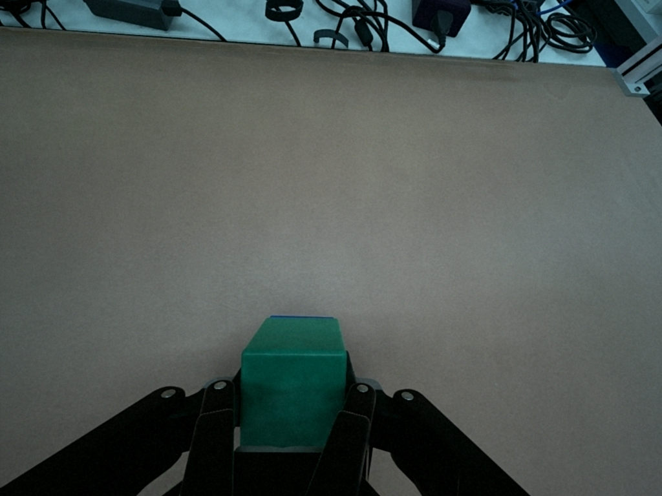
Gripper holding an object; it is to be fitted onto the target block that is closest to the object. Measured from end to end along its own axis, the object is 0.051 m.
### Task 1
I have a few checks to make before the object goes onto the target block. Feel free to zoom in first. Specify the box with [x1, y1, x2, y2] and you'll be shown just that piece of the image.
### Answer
[190, 280, 340, 430]
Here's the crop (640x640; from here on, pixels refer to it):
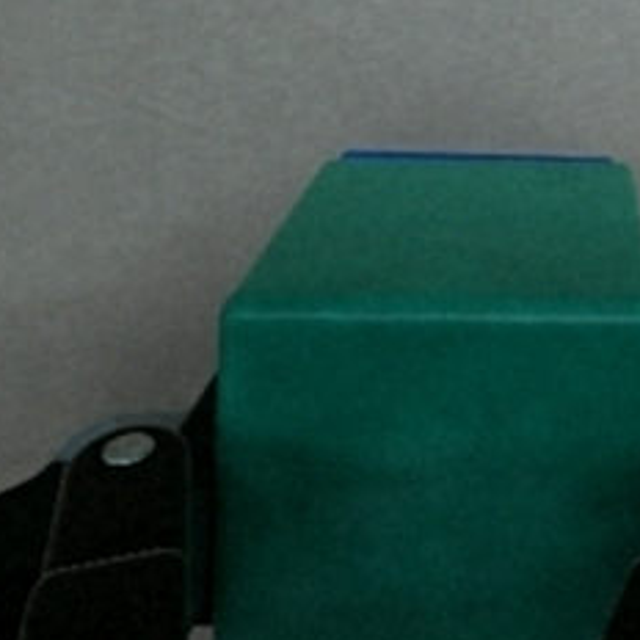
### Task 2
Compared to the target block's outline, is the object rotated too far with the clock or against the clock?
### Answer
against
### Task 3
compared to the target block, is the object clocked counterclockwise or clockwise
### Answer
counterclockwise
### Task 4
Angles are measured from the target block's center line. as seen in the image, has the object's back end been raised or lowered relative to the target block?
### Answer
it's been lowered.
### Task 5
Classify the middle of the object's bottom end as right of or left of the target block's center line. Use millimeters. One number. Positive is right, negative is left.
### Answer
-0.2
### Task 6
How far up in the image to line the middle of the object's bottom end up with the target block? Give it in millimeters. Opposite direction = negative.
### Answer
0.1
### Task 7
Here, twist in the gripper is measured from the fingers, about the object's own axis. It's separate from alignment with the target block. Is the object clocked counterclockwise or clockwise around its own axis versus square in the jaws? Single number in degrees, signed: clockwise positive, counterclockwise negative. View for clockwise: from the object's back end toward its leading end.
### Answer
-1
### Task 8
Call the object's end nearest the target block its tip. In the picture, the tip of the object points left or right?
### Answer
right
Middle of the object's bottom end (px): (475, 311)
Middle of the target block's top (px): (473, 301)
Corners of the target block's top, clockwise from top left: (338, 150), (618, 158), (613, 459), (307, 464)
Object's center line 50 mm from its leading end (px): (439, 526)
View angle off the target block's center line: 6 degrees
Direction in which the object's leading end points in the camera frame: [-0.05, -0.03, 1.00]
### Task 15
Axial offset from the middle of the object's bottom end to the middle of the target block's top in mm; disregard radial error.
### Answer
Hard to tell from nearly end-on: roughly 0 to 20 mm. A look from the side would help.
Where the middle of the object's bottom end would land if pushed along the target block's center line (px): (472, 302)
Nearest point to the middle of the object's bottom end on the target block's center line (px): (476, 310)
